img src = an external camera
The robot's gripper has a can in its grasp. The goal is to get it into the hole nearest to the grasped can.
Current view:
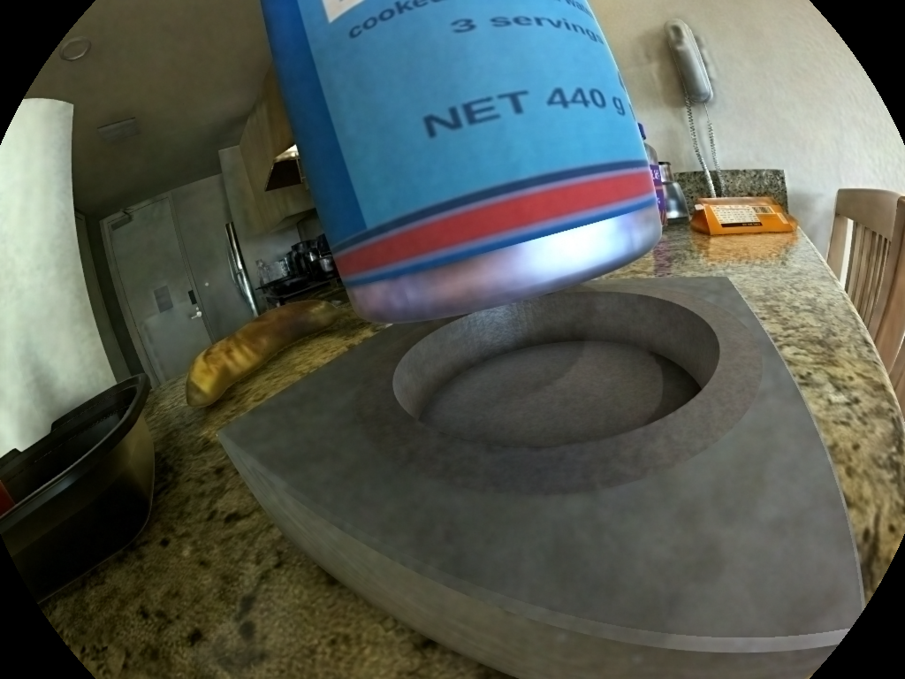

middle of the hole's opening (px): (552, 337)
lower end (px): (506, 263)
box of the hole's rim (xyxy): [393, 291, 719, 446]
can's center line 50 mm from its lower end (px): (442, 68)
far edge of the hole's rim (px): (541, 295)
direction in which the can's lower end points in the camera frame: [0.30, 0.90, 0.33]
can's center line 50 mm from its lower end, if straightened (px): (458, 64)
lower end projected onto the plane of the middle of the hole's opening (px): (518, 331)
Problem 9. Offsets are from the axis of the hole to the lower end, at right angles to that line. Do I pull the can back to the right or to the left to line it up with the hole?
right
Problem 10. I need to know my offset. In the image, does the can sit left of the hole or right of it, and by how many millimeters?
Left of it, 7.9 mm
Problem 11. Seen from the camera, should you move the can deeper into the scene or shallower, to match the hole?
Shallower
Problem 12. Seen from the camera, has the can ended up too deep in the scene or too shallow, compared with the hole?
Too deep
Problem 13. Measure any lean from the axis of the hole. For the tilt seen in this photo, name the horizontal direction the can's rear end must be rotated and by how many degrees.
Right, 4°
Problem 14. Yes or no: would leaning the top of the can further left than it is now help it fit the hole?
no
